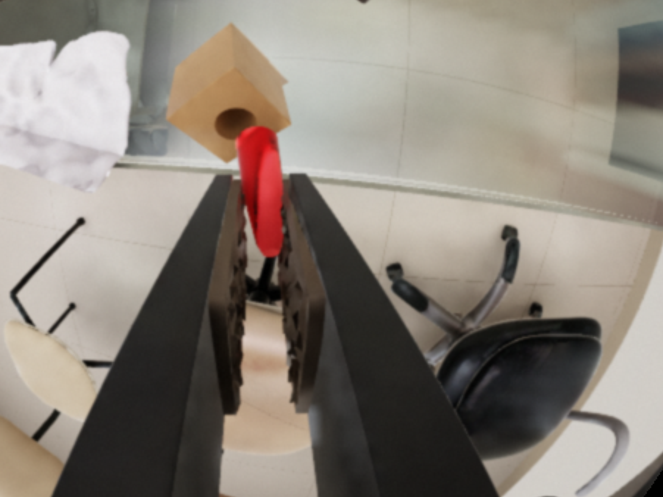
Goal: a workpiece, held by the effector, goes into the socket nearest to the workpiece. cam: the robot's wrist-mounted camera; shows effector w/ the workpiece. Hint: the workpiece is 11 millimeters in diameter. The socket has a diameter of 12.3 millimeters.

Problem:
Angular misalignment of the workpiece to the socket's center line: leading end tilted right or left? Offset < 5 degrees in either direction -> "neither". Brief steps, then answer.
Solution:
Leading end at [256, 142]
30 mm back along its center line: [269, 243]
If it were straight, that would be at [268, 245]
The difference has a component of 1.4 px right
At about 4.87 px/mm, that's 1.4 / 4.87 = 0.3 mm
Its tail end leans asin(0.3 / 30) = 1° that way, so its leading end points left
Answer: neither
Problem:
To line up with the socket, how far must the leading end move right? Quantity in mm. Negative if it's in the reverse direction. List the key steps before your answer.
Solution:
Leading end at [256, 142], socket at [235, 124]
Gap along the axis ≈ 10.8 mm
Pushed straight in, it lands at [253, 116]
Its miss has a component of 18.7 px right
Scale that way ≈ 3.52 px/mm
Offset = 18.7 / 3.52 = 5.3 mm
Answer: -5.3
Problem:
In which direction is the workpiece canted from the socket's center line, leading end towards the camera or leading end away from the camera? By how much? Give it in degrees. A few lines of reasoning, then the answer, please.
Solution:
Leading end at [256, 142]
30 mm back along its center line: [269, 243]
If it were straight, that would be at [268, 245]
The difference has a component of 1.1 px towards the camera
At about 2.29 px/mm, that's 1.1 / 2.29 = 0.5 mm
Its tail end leans asin(0.5 / 30) = 1° that way, so its leading end points away from the camera
Answer: away, 1 degree
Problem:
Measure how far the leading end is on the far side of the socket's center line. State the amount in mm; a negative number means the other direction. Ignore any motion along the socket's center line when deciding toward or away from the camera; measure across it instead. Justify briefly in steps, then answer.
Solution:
Leading end at [256, 142], socket at [235, 124]
Gap along the axis ≈ 10.8 mm
Pushed straight in, it lands at [253, 116]
Its miss has a component of 7.1 px towards the camera
Scale that way ≈ 2.65 px/mm
Offset = 7.1 / 2.65 = 2.7 mm
Answer: -2.7
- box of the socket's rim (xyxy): [214, 107, 257, 140]
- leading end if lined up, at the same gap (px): [237, 151]
